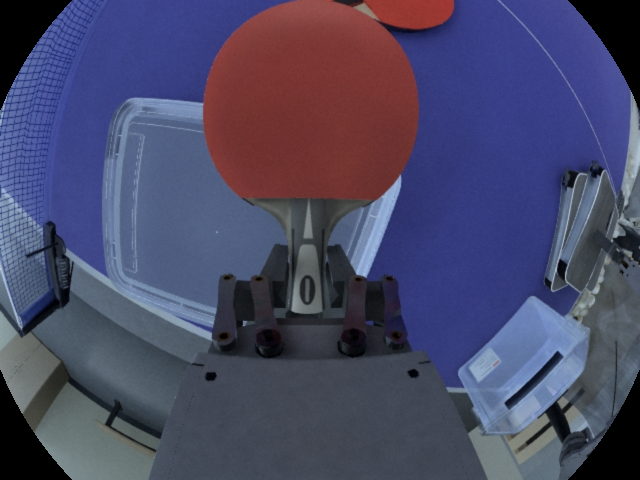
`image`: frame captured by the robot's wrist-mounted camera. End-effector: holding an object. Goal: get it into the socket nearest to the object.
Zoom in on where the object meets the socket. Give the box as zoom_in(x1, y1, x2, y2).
zoom_in(210, 180, 390, 360)
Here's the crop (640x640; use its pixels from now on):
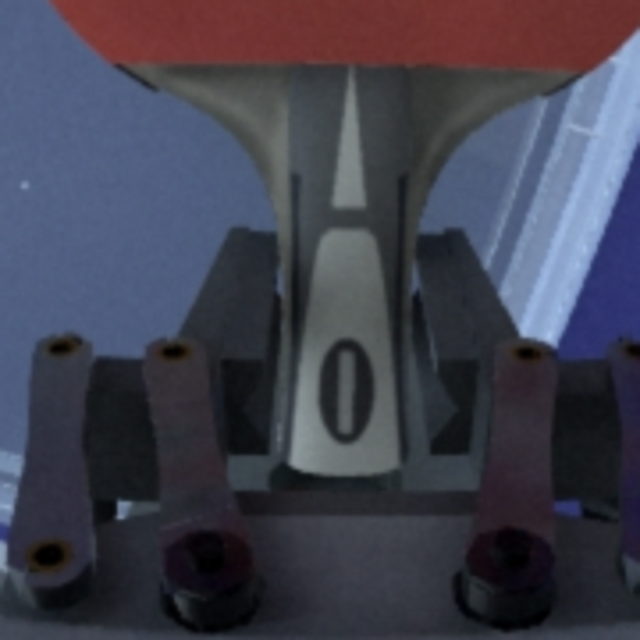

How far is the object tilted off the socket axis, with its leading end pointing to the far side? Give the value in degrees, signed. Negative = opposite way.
4

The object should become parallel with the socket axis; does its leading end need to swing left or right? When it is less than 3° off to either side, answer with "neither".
neither

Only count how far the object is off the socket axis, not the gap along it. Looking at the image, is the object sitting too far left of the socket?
No

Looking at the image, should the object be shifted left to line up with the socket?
Yes
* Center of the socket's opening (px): (335, 479)
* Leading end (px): (345, 447)
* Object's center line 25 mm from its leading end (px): (345, 367)
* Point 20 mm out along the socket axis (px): (335, 418)
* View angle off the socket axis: 52°
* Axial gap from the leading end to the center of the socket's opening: 11.9 mm
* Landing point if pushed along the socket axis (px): (345, 483)
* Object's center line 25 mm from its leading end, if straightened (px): (345, 364)
